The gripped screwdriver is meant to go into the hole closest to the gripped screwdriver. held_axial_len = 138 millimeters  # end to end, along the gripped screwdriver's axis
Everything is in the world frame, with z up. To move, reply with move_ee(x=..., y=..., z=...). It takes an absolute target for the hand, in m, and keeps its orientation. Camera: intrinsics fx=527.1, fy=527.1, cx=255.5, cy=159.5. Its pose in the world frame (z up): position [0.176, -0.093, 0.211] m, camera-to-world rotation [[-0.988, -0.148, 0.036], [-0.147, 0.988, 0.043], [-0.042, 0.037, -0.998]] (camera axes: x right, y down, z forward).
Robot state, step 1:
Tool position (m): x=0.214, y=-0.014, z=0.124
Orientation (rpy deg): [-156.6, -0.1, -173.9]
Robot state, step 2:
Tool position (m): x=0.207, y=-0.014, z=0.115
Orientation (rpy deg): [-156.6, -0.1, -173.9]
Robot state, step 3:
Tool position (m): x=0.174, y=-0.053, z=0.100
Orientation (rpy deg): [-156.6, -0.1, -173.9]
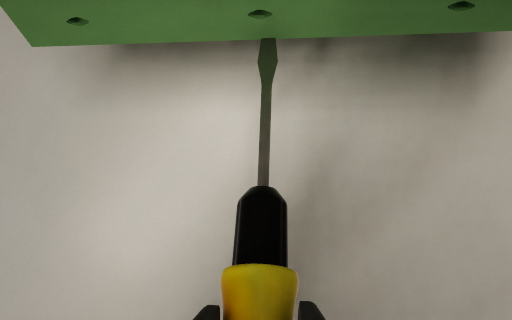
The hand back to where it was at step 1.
move_ee(x=0.214, y=-0.014, z=0.124)

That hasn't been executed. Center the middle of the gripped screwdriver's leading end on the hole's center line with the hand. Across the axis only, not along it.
move_ee(x=0.177, y=-0.056, z=0.106)

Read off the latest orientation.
[-156.6, -0.1, -173.9]
